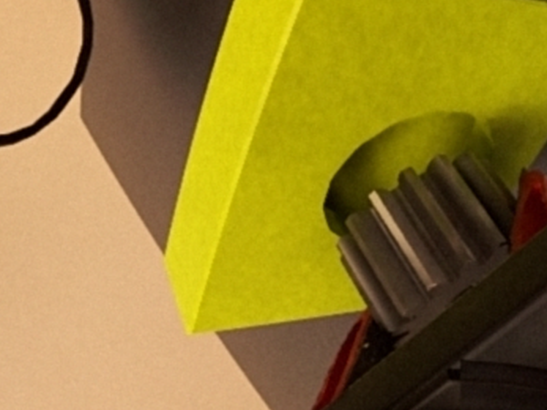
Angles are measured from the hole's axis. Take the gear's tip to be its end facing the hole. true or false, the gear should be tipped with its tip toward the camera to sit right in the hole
false

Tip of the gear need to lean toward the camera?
No

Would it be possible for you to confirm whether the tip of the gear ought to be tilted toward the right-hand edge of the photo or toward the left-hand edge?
It ought to be tilted toward the right-hand edge.

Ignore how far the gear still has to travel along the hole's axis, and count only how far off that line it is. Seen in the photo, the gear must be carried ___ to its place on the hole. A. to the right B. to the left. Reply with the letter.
A

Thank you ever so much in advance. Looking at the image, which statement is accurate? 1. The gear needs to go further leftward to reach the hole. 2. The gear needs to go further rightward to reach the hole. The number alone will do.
2
